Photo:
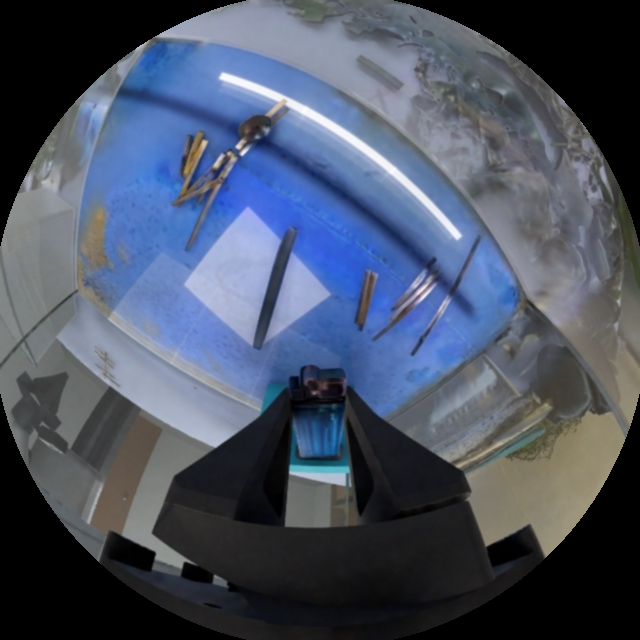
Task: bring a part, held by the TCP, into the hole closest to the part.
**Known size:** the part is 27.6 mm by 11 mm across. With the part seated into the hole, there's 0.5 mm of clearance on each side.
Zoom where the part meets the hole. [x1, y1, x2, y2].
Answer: [260, 360, 400, 500]
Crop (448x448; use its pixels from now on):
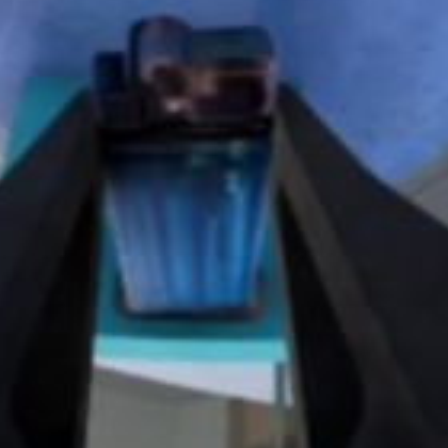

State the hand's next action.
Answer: Twist the part 5° clockwise, as seen from its back end. Then slide it straight in.
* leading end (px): [188, 292]
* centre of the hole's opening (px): [190, 293]
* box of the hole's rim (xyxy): [125, 268, 253, 317]
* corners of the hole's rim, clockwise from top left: [129, 268], [252, 271], [253, 317], [125, 313]
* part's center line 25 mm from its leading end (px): [187, 244]
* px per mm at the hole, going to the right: 4.4
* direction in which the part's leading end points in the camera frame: [0.01, 0.83, 0.55]
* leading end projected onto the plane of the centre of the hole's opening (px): [189, 294]
